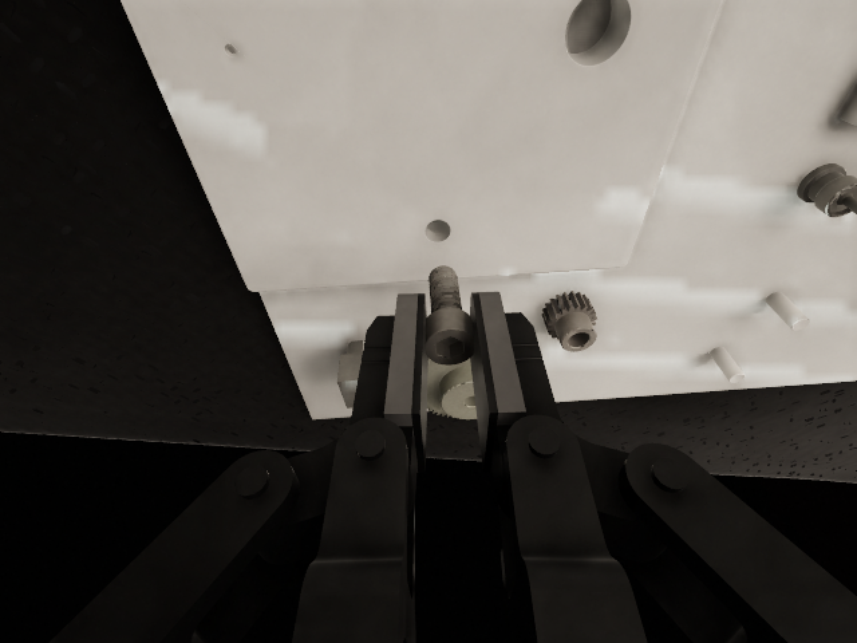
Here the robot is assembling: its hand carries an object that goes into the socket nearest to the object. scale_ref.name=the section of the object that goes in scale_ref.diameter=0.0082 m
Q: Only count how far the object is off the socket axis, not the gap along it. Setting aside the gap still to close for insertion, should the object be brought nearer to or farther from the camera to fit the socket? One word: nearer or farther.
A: farther
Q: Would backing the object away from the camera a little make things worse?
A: No
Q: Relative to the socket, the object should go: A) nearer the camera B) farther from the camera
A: B
